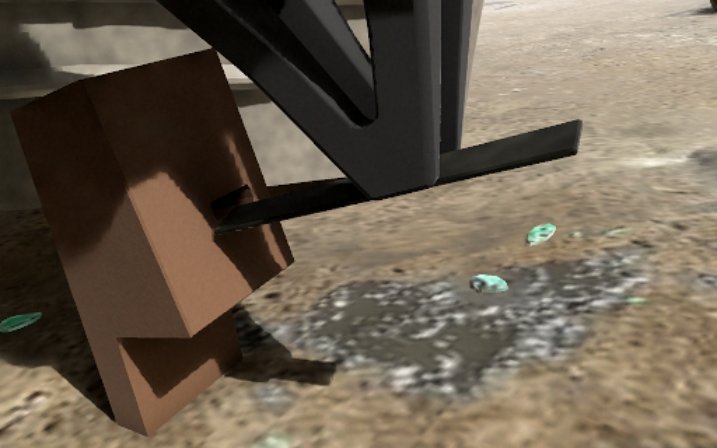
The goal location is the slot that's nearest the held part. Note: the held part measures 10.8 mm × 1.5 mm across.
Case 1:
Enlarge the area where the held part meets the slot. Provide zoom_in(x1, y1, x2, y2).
zoom_in(120, 60, 350, 290)
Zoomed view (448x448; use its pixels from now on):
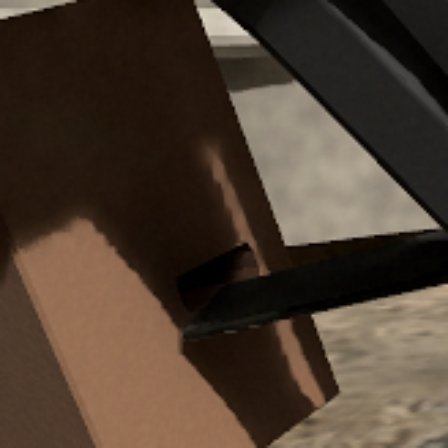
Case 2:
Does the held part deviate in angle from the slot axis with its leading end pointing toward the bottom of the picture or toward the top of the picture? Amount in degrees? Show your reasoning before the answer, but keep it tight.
Leading end at (204, 313)
30 mm back along its center line: (394, 268)
If it were straight, that would be at (386, 284)
The difference has a component of 14.5 px toward the top of the picture
At about 9.01 px/mm, that's 14.5 / 9.01 = 1.6 mm
Its tail end leans asin(1.6 / 30) = 3° that way, so its leading end points toward the bottom of the picture
Answer: Down, 3°
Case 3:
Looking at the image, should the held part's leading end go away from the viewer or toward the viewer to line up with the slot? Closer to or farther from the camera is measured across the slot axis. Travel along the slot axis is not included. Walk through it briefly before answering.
Leading end at (204, 313), slot at (219, 277)
Gap along the axis ≈ 1.3 mm
Pushed straight in, it lands at (197, 314)
Its miss has a component of 28.8 px toward the viewer
Scale that way ≈ 5.96 px/mm
Offset = 28.8 / 5.96 = 4.8 mm
Answer: Away
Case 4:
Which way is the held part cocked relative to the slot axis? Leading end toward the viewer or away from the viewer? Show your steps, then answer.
If it were straight, the held part would be seen about 42° from end-on
It's seen about 45° from end-on
Its tail end leans 45 - 42 = 3° away from the viewer, so its leading end points toward the viewer
Answer: Toward
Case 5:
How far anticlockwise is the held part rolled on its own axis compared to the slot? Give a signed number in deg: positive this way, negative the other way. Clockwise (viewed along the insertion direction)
14
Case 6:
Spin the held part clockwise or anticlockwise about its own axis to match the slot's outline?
Clockwise
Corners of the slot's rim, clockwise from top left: (173, 279), (249, 240), (262, 275), (188, 316)
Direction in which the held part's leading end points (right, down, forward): [-0.83, 0.17, 0.54]
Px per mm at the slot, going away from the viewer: 5.8
